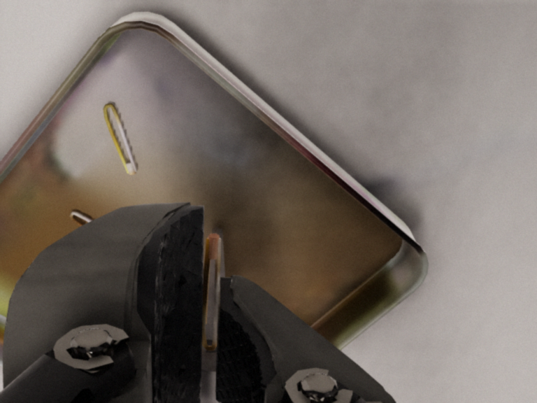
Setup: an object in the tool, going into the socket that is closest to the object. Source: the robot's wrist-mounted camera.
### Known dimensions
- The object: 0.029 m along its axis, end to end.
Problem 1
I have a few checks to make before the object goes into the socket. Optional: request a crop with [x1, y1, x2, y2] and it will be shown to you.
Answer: [110, 200, 300, 390]
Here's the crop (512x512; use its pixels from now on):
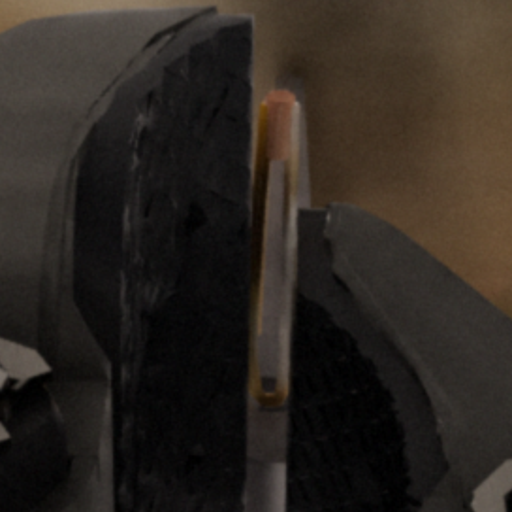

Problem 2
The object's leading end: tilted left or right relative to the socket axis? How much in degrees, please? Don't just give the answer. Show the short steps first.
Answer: Leading end at (268, 406)
20 mm back along its center line: (277, 197)
If it were straight, that would be at (278, 216)
The difference has a component of 2.9 px left
At about 12.75 px/mm, that's 2.9 / 12.75 = 0.2 mm
Its tail end leans asin(0.2 / 20) = 1° that way, so its leading end points right
So: 1° right

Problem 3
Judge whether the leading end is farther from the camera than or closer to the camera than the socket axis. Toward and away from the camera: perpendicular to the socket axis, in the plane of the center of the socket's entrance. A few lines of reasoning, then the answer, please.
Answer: Leading end at (268, 406), socket at (289, 394)
Gap along the axis ≈ 0.2 mm
Pushed straight in, it lands at (267, 408)
Its miss has a component of 15.1 px closer to the camera
Scale that way ≈ 8.49 px/mm
Offset = 15.1 / 8.49 = 1.8 mm
So: closer

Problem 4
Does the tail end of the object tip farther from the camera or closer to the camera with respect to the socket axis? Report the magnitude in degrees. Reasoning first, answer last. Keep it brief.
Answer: Leading end at (268, 406)
20 mm back along its center line: (277, 197)
If it were straight, that would be at (278, 216)
The difference has a component of 21.1 px farther from the camera
At about 7.79 px/mm, that's 21.1 / 7.79 = 2.7 mm
Its tail end leans asin(2.7 / 20) = 8° that way, so its leading end points closer to the camera
So: 8° farther
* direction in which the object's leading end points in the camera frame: [-0.07, 0.92, 0.37]
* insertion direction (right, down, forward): [-0.09, 0.86, 0.49]
